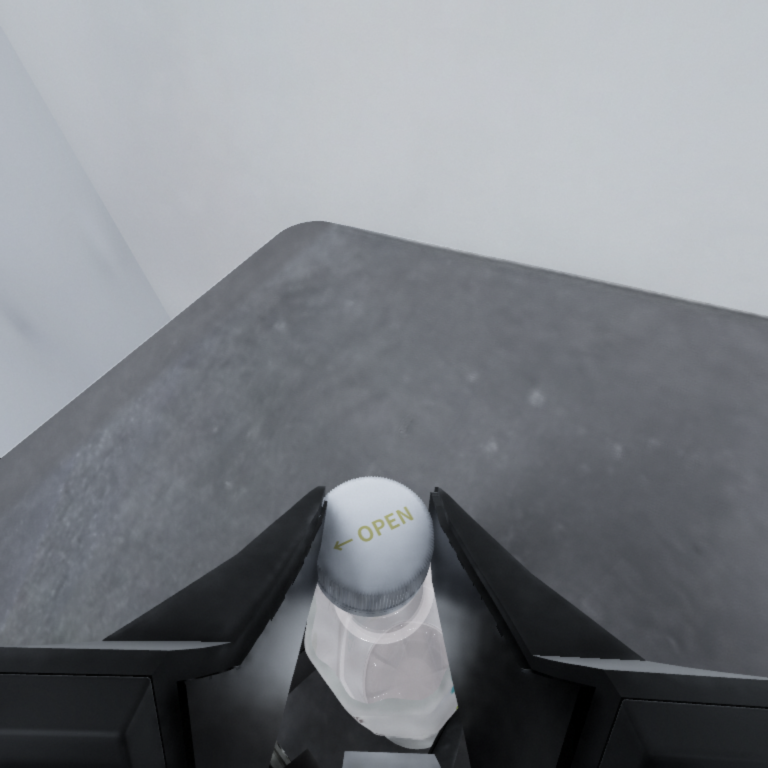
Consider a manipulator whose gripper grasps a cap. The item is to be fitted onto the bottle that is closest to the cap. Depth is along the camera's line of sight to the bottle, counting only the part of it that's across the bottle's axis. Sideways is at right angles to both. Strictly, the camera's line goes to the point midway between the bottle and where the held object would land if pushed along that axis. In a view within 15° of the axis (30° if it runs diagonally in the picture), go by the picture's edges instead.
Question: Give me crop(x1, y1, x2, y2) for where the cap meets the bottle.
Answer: crop(260, 460, 490, 690)
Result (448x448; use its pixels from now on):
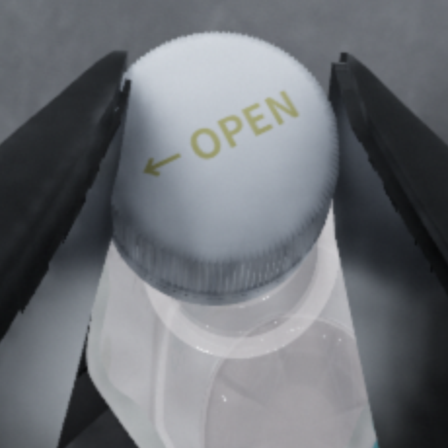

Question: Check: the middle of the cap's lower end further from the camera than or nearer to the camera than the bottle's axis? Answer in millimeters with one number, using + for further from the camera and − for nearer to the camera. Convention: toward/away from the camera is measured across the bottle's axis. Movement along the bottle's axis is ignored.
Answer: -0.1

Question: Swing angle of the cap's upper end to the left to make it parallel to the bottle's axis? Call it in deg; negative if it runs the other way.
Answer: 10

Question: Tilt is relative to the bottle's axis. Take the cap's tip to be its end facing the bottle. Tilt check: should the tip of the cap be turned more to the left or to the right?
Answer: right

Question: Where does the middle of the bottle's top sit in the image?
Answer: [230, 215]

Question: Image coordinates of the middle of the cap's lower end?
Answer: [214, 185]

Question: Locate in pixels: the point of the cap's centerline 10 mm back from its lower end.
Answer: [217, 152]

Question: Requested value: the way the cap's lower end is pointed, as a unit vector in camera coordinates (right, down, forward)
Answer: [-0.06, 0.69, 0.72]

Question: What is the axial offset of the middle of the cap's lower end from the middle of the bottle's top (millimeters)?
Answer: 12.5

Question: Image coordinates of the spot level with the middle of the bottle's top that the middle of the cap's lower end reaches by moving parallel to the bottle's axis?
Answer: [226, 217]

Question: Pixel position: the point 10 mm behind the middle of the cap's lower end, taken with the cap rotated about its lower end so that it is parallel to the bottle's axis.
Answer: [204, 156]
